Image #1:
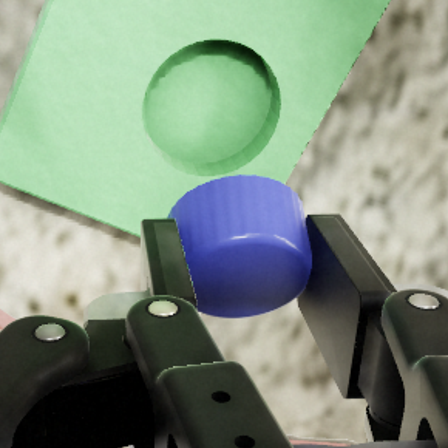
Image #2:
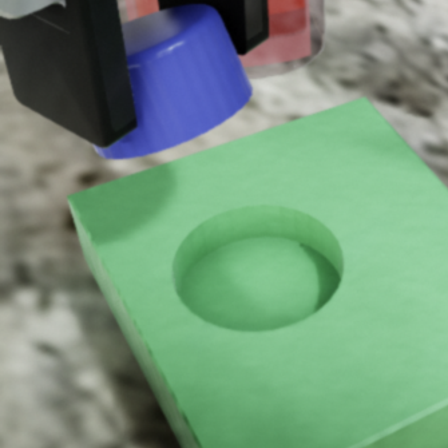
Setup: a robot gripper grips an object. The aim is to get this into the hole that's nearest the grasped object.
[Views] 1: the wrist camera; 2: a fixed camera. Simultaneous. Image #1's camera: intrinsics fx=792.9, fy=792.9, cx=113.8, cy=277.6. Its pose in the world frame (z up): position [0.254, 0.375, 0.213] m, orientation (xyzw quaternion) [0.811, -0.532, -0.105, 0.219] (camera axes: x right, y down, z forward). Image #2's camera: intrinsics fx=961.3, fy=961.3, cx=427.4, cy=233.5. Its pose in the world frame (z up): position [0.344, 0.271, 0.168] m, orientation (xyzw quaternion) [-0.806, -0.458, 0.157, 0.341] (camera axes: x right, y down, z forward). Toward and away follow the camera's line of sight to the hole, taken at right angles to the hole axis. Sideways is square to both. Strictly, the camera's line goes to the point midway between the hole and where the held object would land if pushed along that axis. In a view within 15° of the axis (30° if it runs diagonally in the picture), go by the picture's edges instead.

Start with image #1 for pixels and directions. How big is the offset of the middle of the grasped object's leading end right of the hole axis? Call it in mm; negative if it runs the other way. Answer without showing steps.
-7.7
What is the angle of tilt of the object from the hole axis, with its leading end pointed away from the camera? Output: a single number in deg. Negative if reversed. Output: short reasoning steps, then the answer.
Leading end at (234, 222)
10 mm back along its center line: (239, 257)
If it were straight, that would be at (243, 241)
The difference has a component of 14.6 px farther from the camera
At about 4.07 px/mm, that's 14.6 / 4.07 = 3.6 mm
Its back end leans asin(3.6 / 10) = 21° that way, so its leading end points closer to the camera
=> -21
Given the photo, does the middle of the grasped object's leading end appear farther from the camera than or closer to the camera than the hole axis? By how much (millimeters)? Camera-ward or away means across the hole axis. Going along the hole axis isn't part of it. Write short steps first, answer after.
Image #1: leading end at (234, 222), hole at (211, 110)
Image #2: leading end at (175, 117), hole at (258, 264)
Let g be the gap along the axis, d the offset away from image #1's camera, and s the offset to the right in image #1
s ≈ -7.7 mm
In image #1 it looks 23.8 mm out along the axis: 0.33 g + 0.94 d + 0.05 s = 23.8
In image #2 it looks 28.9 mm out along the axis: 0.67 g + 0.19 d - 0.72 s = 28.9
Solving: g = 30.6 mm, d = 15.0 mm
=> 15.0 mm farther
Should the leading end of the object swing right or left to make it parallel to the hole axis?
Left
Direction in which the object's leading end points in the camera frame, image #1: [-0.03, -0.80, 0.59]
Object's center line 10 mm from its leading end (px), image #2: (152, 69)
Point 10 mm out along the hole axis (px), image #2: (255, 230)
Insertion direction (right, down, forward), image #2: [-0.06, 0.69, 0.72]
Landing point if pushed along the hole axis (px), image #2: (193, 231)
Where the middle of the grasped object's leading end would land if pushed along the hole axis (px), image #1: (211, 174)
